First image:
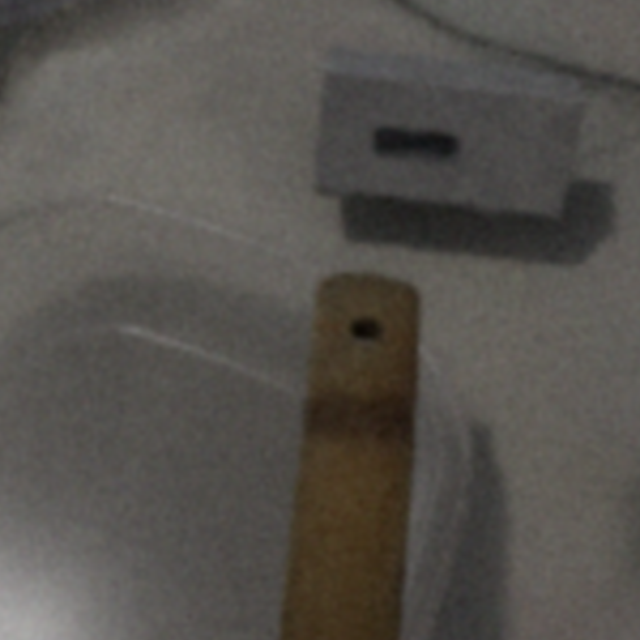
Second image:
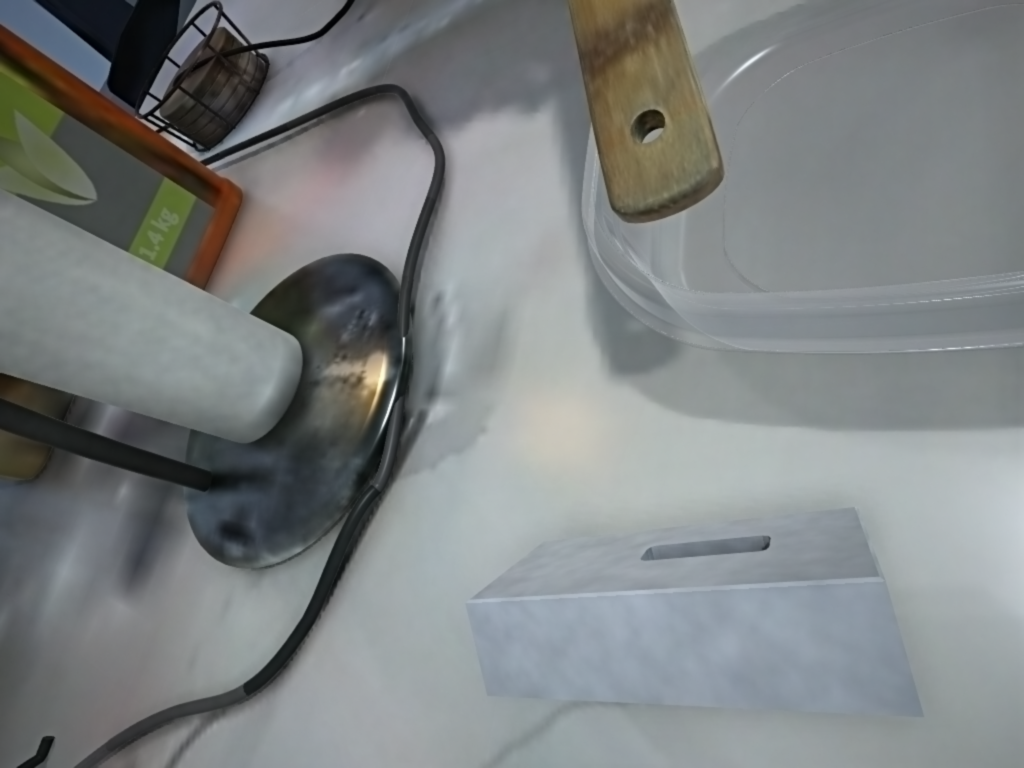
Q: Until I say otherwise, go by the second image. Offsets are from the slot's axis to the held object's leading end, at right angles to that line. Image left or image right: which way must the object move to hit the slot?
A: Image left
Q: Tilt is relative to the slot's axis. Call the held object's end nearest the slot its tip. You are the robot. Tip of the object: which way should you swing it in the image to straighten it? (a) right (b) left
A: a
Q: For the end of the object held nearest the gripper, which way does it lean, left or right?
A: right
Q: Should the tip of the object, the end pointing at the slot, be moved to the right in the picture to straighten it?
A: Yes
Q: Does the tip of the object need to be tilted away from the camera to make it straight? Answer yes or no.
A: yes
